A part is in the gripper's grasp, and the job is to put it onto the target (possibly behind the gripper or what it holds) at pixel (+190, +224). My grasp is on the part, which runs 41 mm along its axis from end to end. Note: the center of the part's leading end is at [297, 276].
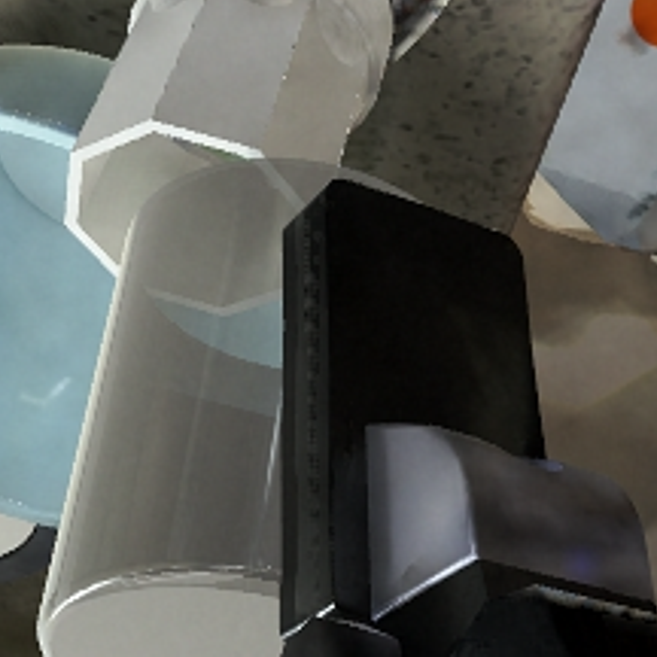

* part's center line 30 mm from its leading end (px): [255, 551]
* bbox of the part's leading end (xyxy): [125, 158, 471, 376]
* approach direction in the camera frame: [0.21, -0.62, 0.75]
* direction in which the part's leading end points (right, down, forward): [0.11, -0.68, 0.72]
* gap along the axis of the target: 7.3 mm
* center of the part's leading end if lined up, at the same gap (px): [171, 273]
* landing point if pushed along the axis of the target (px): [311, 225]
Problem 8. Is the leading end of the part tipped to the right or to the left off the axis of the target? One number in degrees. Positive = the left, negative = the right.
6
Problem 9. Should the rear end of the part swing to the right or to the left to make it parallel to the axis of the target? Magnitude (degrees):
left, 6°
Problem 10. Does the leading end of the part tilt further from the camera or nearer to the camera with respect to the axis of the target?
nearer
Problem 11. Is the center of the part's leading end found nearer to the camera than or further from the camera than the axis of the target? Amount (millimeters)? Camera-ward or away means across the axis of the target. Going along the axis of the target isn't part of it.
nearer, 6.1 mm
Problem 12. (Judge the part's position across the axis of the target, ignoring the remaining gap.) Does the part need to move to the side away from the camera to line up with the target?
Yes
